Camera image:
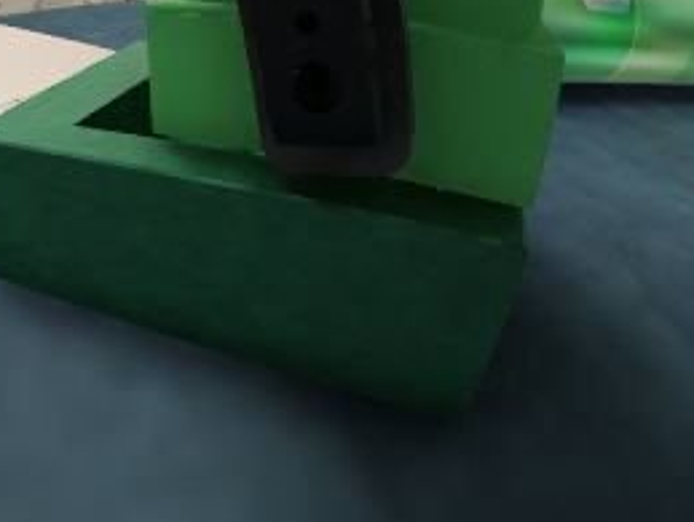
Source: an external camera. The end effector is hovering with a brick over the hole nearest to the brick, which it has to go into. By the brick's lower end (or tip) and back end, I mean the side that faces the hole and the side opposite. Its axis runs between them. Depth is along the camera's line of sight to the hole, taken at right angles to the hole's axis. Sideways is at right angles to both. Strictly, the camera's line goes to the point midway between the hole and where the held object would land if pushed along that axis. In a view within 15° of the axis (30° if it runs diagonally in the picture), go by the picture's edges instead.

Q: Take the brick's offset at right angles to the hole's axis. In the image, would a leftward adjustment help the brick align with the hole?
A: Yes
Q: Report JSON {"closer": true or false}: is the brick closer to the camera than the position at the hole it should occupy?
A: {"closer": true}
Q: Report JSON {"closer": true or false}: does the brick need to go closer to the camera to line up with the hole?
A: {"closer": false}
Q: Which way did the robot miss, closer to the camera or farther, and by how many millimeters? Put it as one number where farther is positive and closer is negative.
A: -6.5 mm
